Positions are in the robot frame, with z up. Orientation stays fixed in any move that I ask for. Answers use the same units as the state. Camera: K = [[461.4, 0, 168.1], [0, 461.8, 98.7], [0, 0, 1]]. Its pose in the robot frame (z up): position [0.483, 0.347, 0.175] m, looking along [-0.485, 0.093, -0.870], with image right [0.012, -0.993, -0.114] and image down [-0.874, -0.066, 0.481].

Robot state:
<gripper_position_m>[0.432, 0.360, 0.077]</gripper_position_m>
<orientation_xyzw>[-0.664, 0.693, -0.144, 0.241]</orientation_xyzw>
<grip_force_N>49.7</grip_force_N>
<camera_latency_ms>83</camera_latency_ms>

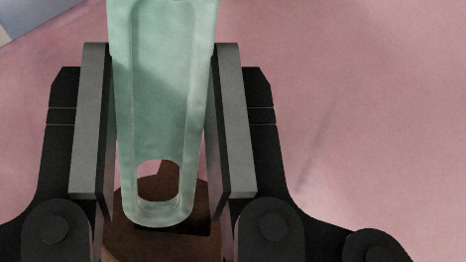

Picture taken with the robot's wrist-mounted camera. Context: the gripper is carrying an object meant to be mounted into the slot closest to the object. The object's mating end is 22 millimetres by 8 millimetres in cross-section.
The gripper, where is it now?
[0.432, 0.360, 0.077]
